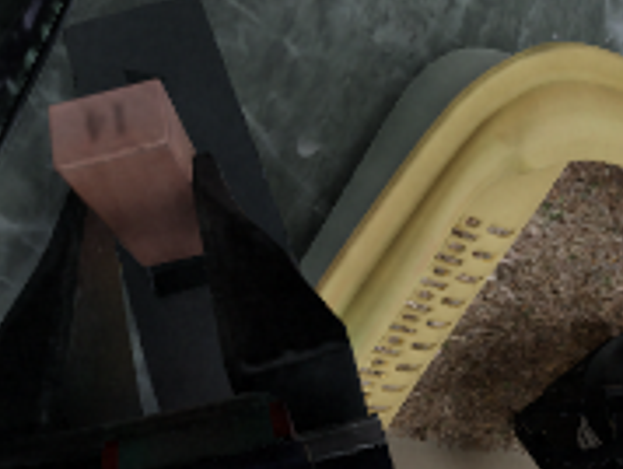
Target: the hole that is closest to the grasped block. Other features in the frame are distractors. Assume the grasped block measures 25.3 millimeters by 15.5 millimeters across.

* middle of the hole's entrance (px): [193, 259]
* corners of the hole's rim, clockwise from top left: [140, 245], [230, 219], [248, 272], [155, 299]
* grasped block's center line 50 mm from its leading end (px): [136, 168]
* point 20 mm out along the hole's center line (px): [188, 232]
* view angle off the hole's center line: 22°

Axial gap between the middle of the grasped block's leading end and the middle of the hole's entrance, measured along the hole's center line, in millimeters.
Unclear from this far: about 8 to 35 mm. A closer look would help.
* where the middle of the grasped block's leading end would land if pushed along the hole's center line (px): [184, 250]
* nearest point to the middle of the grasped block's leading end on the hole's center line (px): [190, 242]

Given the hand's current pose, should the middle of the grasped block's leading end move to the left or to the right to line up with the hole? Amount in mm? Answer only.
right, 2.1 mm

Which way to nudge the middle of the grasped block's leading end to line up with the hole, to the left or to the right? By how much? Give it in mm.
right, 2.1 mm

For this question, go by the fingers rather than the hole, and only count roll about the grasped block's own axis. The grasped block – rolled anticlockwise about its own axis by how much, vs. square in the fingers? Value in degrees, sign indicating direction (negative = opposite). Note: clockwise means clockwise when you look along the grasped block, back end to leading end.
-2

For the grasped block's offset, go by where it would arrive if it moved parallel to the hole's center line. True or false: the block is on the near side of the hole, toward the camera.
False

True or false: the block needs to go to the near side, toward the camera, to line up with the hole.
True

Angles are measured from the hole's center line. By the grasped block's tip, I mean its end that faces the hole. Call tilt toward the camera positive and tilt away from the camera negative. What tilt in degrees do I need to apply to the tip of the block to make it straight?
+4°

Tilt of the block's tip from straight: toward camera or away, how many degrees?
Away, 4°

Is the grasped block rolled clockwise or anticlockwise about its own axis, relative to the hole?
clockwise
